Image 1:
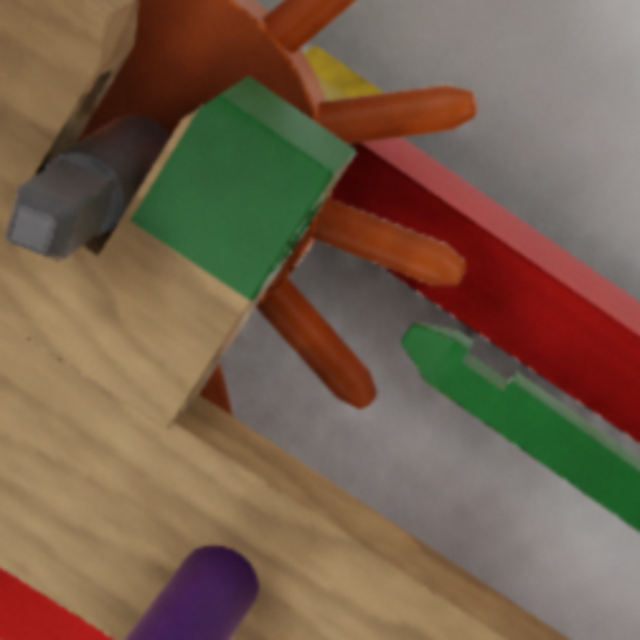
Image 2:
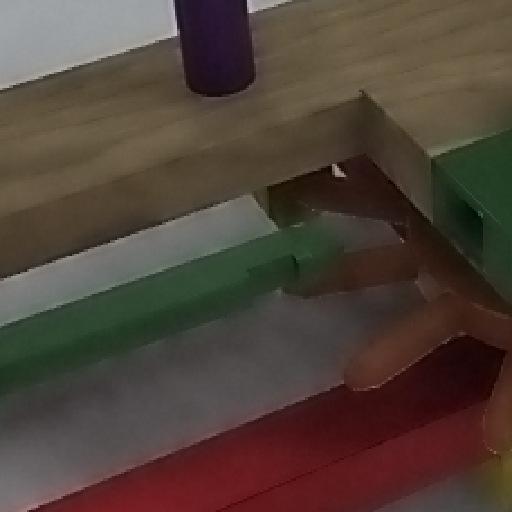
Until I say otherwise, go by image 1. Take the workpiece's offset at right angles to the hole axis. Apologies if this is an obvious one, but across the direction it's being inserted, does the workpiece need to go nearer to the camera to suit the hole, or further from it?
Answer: further
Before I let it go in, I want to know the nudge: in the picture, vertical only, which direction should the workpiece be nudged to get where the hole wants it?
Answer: Up
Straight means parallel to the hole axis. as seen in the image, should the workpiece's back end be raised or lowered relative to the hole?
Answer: it should be raised.
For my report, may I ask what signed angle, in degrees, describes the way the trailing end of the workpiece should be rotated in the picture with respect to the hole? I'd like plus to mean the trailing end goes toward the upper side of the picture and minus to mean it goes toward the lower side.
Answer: +1.6°
